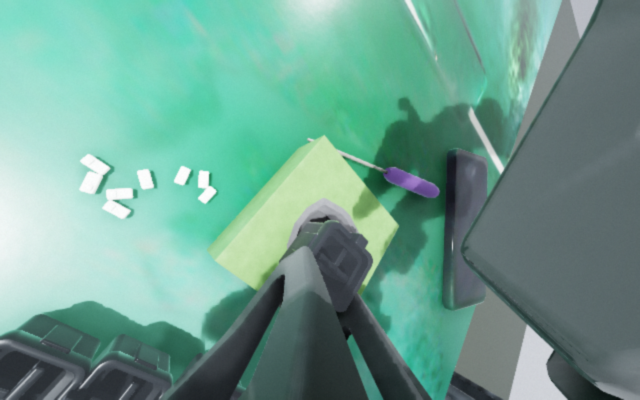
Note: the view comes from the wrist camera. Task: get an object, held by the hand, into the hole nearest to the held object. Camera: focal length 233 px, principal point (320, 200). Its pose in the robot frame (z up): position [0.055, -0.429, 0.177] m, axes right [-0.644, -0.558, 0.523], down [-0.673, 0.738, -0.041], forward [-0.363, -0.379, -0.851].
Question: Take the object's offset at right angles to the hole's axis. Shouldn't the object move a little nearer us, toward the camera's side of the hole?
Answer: No

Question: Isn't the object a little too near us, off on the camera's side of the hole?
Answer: Yes

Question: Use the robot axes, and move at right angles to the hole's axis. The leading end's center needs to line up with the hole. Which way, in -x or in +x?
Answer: -x

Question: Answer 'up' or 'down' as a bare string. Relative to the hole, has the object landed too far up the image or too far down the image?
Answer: down

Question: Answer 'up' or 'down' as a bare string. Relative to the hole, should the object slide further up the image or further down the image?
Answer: up

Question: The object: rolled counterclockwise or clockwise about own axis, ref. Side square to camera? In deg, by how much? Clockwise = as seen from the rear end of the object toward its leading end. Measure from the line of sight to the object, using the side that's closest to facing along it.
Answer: Clockwise, 20°

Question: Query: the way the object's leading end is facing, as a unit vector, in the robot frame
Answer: [-0.01, 0.01, -1.00]

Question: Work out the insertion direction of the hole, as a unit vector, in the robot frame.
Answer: [0.00, 0.00, -1.00]

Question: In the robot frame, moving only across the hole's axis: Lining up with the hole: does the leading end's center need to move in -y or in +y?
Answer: -y

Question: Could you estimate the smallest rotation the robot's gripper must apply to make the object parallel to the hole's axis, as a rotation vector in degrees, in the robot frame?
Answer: [0, 0, 0]

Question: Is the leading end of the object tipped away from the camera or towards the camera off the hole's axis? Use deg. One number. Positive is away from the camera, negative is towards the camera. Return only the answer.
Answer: 0

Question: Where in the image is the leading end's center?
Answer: (311, 257)

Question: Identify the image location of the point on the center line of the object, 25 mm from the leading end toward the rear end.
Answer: (342, 267)

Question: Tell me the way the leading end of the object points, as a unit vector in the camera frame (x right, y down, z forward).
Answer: [-0.52, 0.05, 0.85]

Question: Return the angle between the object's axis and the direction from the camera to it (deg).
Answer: 31°

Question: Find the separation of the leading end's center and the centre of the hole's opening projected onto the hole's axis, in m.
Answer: 0.0023 m

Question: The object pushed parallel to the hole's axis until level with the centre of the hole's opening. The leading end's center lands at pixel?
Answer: (309, 256)

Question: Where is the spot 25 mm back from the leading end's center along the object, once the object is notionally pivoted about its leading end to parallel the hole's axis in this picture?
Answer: (342, 268)
